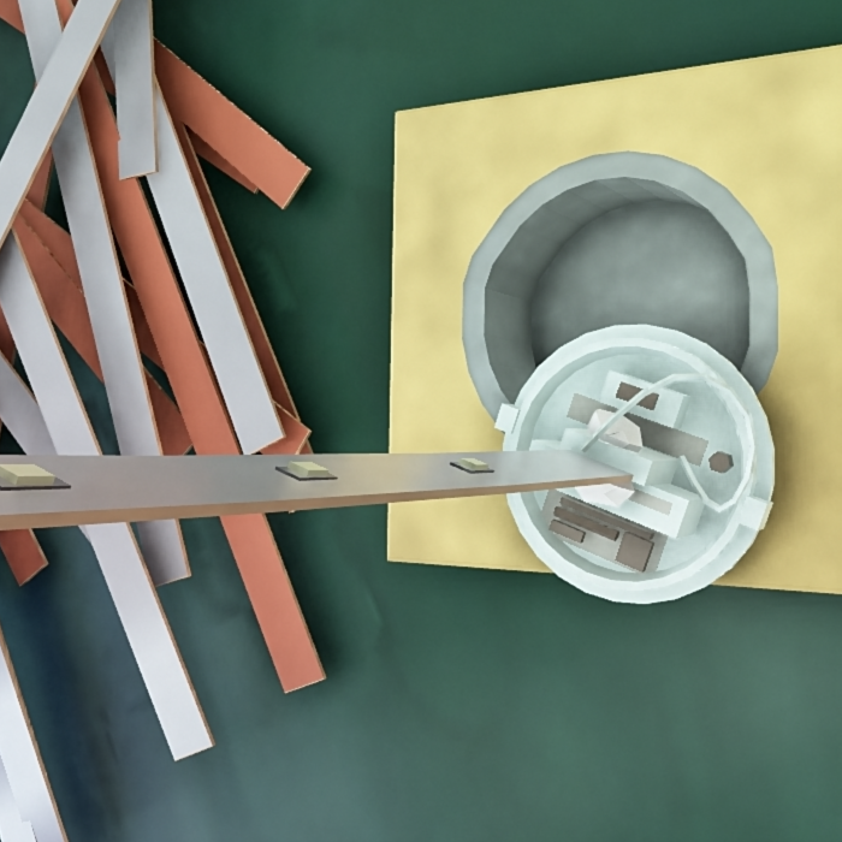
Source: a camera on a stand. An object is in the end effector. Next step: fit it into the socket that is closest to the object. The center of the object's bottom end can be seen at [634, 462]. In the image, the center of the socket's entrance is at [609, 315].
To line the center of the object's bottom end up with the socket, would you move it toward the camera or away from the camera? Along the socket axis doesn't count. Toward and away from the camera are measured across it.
Away
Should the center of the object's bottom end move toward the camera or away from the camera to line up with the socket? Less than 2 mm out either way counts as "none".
Away
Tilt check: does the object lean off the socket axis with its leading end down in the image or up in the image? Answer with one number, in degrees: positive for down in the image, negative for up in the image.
-1
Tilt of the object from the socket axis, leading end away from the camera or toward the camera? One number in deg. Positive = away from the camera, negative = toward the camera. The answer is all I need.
1
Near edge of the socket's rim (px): [751, 334]
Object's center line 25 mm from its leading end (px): [576, 465]
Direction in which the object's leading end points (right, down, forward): [0.50, 0.04, 0.86]
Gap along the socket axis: 8 mm
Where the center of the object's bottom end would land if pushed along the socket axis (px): [651, 462]
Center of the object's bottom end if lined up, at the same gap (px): [591, 309]
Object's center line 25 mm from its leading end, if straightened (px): [573, 462]
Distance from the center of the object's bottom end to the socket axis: 25 mm
